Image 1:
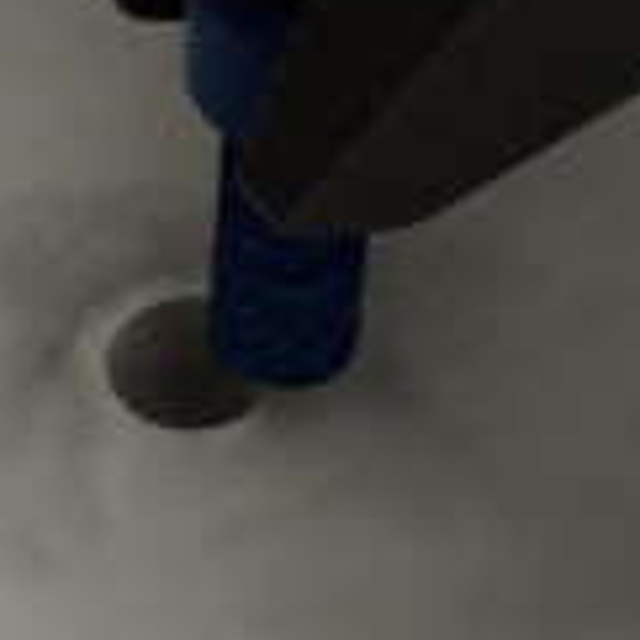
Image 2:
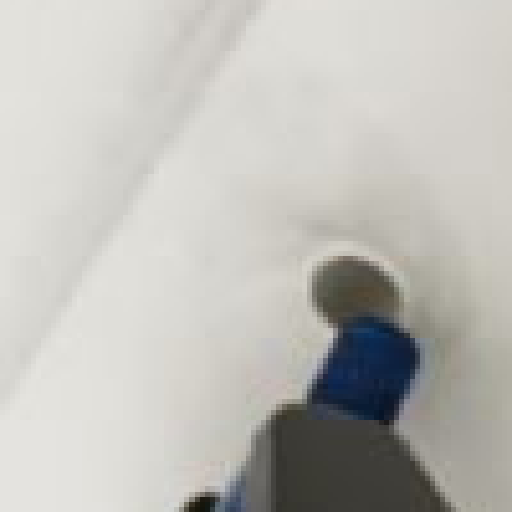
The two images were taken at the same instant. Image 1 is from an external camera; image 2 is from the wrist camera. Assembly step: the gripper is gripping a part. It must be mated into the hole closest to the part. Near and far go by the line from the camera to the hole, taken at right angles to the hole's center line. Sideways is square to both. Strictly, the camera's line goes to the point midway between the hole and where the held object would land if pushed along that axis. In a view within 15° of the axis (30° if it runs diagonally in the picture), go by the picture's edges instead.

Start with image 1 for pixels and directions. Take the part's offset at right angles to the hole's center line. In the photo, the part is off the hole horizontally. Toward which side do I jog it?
The left side
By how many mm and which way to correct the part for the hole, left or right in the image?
4.8 mm left
